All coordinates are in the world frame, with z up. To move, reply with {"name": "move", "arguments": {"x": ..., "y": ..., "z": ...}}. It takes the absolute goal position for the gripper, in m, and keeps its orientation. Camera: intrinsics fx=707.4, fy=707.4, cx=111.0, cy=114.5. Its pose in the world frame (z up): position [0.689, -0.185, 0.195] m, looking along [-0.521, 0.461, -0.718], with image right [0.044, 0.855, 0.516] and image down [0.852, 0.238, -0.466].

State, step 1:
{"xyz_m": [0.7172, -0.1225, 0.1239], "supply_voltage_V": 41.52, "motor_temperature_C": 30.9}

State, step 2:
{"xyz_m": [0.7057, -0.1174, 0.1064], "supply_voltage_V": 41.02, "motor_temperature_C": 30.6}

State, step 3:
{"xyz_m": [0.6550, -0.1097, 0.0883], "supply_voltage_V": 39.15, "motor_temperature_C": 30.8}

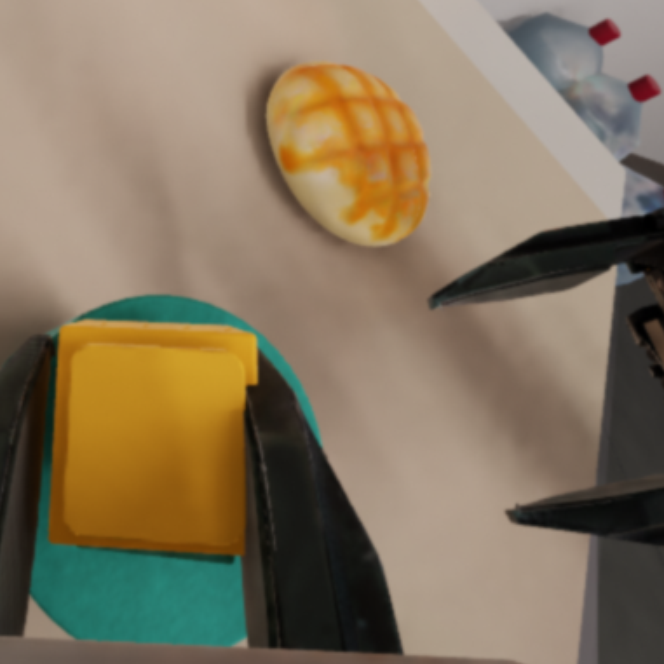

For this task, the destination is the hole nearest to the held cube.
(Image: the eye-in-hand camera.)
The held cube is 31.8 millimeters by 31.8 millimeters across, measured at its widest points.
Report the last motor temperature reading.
30.8 C

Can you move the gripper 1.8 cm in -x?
{"name": "move", "arguments": {"x": 0.6370, "y": -0.1097, "z": 0.0883}}

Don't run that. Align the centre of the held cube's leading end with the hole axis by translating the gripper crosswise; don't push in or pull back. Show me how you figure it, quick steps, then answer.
Now at [0.6550, -0.1097, 0.0883]
Move by [0.0134, 0.0038, -0.0021]
x: 0.6550 + 0.0134 = 0.6684
y: -0.1097 + 0.0038 = -0.1059
z: 0.0883 - 0.0021 = 0.0862
Final answer: {"name": "move", "arguments": {"x": 0.6684, "y": -0.1059, "z": 0.0862}}
